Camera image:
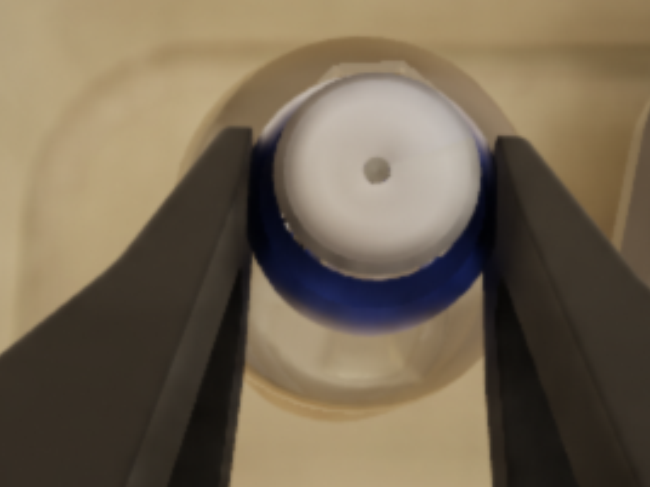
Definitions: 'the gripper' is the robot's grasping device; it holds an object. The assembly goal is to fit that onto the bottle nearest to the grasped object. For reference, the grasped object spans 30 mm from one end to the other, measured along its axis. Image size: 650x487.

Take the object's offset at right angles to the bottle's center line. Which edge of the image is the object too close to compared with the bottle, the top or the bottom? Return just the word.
bottom
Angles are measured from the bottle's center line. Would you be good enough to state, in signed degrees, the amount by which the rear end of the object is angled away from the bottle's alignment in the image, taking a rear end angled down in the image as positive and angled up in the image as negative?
+2°
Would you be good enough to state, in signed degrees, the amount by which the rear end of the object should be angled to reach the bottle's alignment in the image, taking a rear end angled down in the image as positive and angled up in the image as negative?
-2°
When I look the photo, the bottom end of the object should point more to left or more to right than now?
left
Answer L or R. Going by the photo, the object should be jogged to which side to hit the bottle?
R
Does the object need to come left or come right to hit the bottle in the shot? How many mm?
Right, 1.2 mm
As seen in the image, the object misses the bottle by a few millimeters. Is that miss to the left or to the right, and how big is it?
To the left, 1.2 mm
